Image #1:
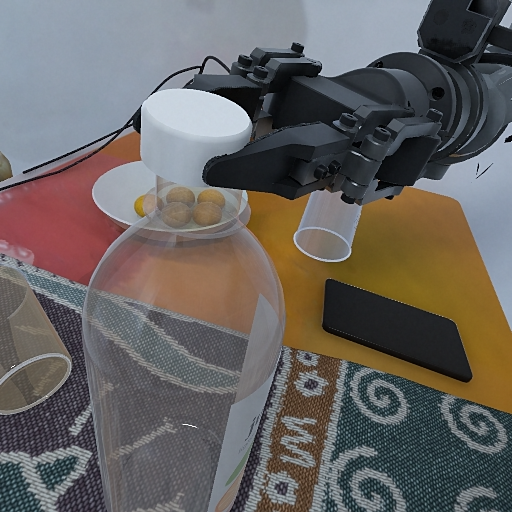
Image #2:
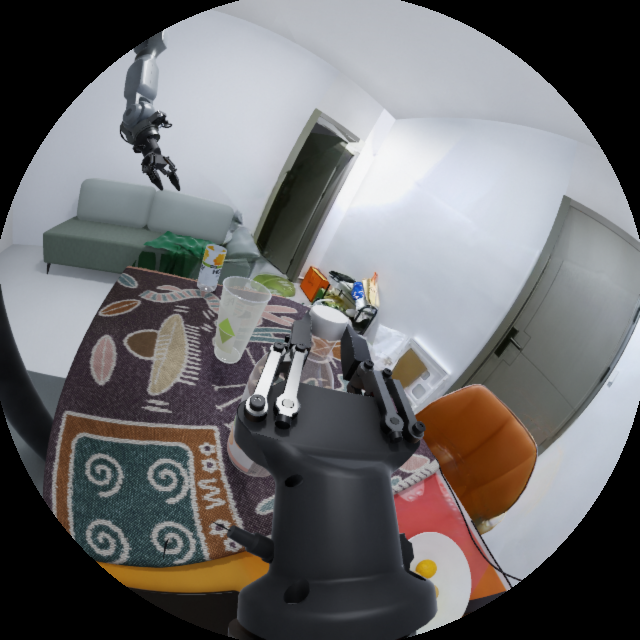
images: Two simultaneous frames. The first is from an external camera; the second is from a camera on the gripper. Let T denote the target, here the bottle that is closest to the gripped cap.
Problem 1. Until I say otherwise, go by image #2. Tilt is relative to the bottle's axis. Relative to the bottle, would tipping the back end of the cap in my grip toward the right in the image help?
Yes
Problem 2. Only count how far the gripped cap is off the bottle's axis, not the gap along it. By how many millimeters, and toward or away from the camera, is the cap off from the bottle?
3.2 mm away from the camera.
